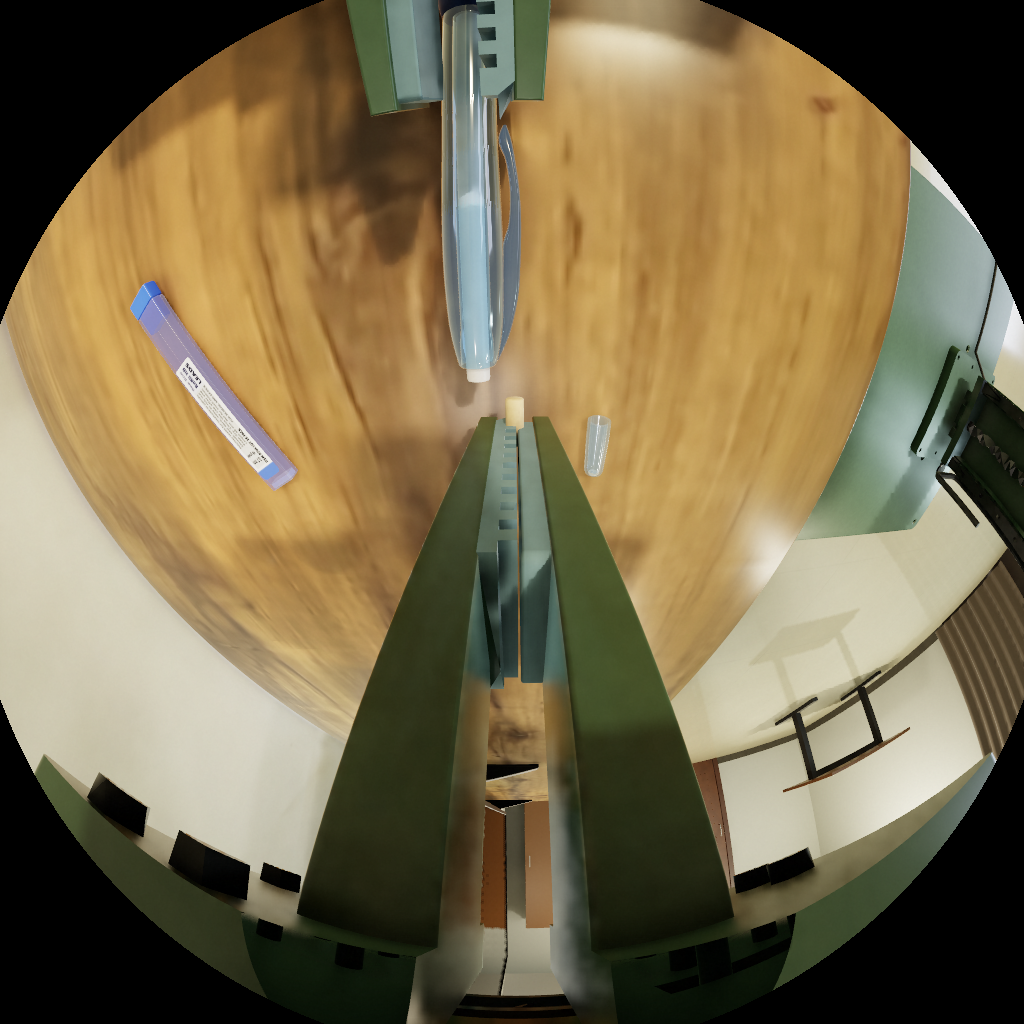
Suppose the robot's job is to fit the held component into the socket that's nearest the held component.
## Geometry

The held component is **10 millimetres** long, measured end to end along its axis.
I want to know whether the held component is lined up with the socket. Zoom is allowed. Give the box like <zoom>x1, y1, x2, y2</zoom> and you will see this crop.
<zoom>440, 330, 580, 470</zoom>
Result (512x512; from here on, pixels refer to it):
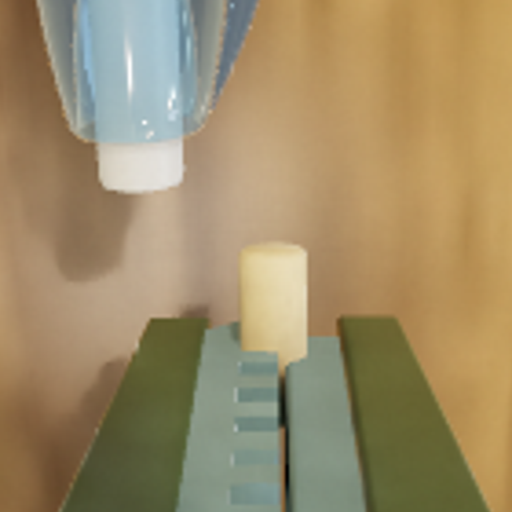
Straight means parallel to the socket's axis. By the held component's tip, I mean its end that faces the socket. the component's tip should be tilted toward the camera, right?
yes
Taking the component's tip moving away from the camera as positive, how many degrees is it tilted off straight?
8°
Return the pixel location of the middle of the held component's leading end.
[272, 248]
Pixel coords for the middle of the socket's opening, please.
[141, 179]
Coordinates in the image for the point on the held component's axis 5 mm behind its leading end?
[273, 339]
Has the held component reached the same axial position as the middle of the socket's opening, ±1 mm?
No
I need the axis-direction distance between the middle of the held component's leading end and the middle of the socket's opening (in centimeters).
0.4 cm
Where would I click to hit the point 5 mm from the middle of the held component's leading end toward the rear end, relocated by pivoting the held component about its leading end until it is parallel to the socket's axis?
[274, 335]
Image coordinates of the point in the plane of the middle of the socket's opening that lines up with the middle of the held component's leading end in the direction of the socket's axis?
[270, 174]
